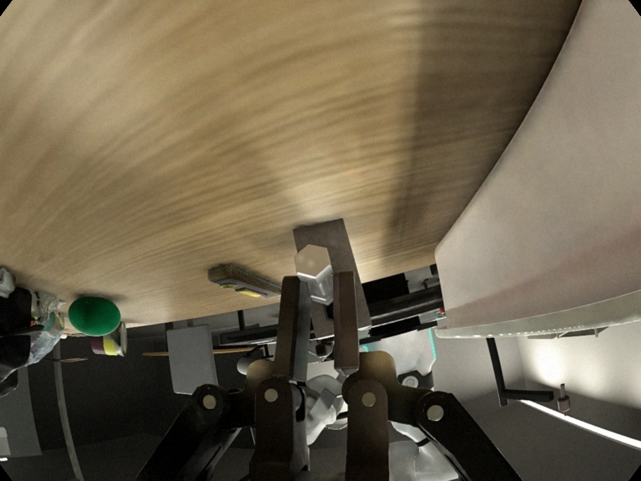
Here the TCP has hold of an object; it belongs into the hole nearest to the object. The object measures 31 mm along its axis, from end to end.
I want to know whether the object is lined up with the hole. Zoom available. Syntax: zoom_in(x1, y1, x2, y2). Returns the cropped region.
zoom_in(270, 240, 380, 350)
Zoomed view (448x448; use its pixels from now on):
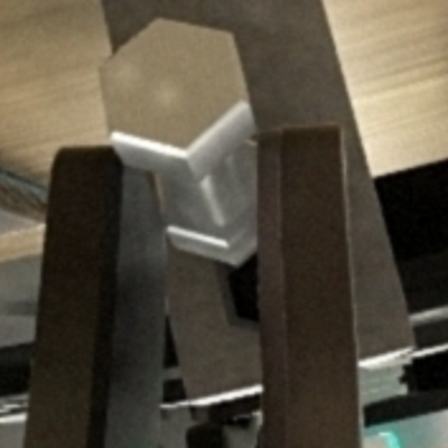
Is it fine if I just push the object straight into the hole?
Not yet. Tilt the object's tail end 6.4° right and 8.6° down in the image, pivoting on its leading end. Move the object 6.8 mm right and 3.1 mm down in the image. Then slide it straight in.
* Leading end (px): (223, 207)
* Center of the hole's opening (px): (279, 277)
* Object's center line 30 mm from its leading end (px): (172, 89)
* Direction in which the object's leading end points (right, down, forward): [0.15, 0.49, 0.86]
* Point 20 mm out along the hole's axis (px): (282, 257)
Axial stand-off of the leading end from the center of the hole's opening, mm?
Hard to tell when looking along the axis: roughly 25 to 42 mm. A look from the side would help.
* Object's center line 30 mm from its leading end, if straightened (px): (212, 139)
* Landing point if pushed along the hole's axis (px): (231, 256)
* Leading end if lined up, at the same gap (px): (286, 235)
